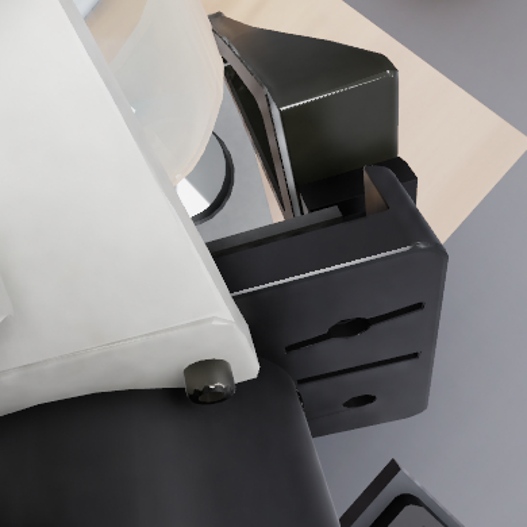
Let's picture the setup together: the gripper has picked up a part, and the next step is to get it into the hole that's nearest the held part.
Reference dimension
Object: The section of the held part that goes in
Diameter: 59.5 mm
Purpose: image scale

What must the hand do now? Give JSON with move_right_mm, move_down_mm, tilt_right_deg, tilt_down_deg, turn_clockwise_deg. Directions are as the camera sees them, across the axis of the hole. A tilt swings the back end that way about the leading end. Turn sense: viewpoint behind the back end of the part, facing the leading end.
{"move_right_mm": 4.2, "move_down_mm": 3.4, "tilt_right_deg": 6, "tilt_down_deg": 9, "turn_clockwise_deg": 0}
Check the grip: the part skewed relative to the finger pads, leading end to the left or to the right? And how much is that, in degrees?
0.7 deg left
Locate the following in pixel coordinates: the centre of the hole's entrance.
(180, 173)
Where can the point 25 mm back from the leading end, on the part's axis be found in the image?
(165, 158)
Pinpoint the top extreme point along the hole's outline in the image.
(179, 120)
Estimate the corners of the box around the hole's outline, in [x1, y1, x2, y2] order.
[127, 120, 234, 227]
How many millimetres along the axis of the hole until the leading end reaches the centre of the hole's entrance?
Can't tell exactly when looking along the axis: roughly 0 to 20 mm. A look from the side would settle it.
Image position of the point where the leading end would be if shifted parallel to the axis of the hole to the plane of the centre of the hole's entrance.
(173, 167)
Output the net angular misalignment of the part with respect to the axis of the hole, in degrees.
11.0
